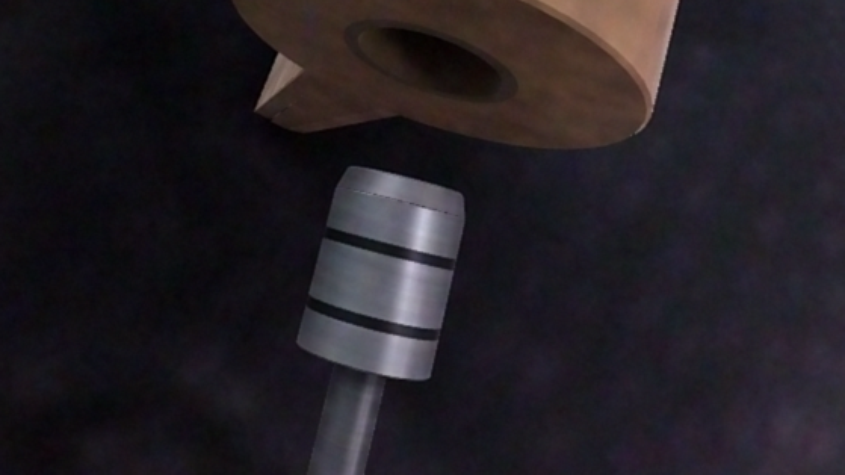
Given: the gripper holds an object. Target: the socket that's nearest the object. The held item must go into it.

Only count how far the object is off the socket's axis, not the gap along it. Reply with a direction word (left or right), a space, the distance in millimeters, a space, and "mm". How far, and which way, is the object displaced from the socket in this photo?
right 2 mm
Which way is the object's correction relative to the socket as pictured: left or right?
Left
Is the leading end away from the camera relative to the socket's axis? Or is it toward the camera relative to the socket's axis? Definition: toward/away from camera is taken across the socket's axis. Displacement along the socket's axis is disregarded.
Away
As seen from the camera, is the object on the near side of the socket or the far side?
far
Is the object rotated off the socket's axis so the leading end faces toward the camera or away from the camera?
Toward
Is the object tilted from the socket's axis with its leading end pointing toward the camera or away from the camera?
Toward
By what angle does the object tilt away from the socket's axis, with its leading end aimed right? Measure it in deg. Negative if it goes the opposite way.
-5
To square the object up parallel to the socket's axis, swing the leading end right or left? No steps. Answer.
Right
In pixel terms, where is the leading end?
[405, 180]
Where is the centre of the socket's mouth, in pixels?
[429, 63]
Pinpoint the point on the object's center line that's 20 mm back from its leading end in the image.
[370, 329]
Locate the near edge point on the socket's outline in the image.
[437, 37]
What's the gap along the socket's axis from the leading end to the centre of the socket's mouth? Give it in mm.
15 mm
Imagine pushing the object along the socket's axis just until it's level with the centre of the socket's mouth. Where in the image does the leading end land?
[439, 80]
